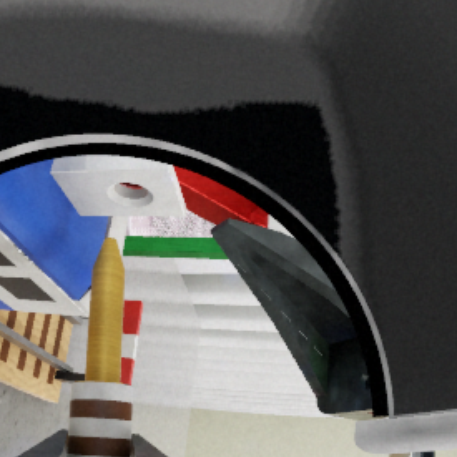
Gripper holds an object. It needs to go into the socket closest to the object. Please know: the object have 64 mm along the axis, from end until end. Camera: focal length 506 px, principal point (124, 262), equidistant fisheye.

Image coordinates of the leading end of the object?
(110, 240)
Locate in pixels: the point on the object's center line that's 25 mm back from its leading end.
(104, 340)
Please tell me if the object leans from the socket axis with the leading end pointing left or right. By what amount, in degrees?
8 deg left
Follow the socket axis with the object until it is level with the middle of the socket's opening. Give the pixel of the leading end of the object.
(118, 203)
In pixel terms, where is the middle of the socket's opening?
(130, 194)
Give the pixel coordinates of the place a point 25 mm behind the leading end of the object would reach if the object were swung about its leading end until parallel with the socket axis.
(90, 338)
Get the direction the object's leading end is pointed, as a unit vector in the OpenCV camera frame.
[0.04, -0.93, 0.37]
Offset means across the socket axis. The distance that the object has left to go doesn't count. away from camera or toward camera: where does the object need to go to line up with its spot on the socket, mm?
toward camera, 6 mm
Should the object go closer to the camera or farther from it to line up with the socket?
Closer
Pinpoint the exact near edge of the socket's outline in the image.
(132, 184)
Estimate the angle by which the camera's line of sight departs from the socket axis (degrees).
61
